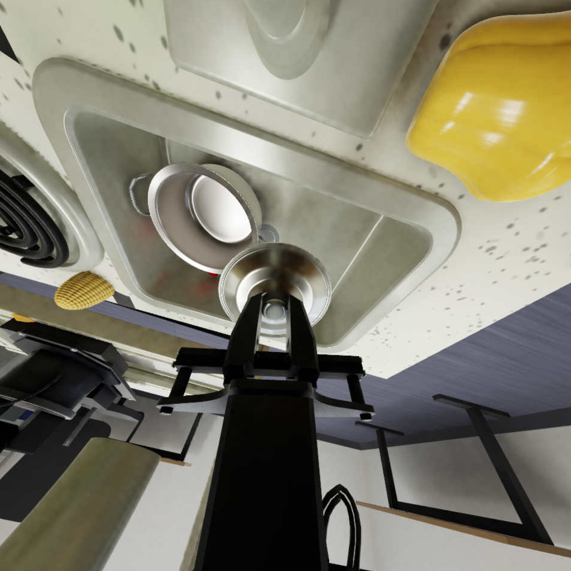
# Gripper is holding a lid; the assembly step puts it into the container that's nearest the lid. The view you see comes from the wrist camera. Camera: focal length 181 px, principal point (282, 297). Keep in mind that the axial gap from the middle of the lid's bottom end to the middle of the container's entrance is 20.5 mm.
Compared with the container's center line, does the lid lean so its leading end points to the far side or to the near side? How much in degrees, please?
far side, 13°
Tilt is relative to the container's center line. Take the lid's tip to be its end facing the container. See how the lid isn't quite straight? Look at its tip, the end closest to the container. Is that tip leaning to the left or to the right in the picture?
Left
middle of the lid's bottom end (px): (275, 297)
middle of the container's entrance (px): (248, 274)
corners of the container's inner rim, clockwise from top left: (48, 93), (447, 235), (332, 351), (139, 295)
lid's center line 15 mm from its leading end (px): (274, 308)
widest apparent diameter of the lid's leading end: 112 px
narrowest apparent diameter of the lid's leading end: 94 px
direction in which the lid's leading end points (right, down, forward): [-0.01, -0.56, 0.83]
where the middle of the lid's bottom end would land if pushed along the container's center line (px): (279, 281)
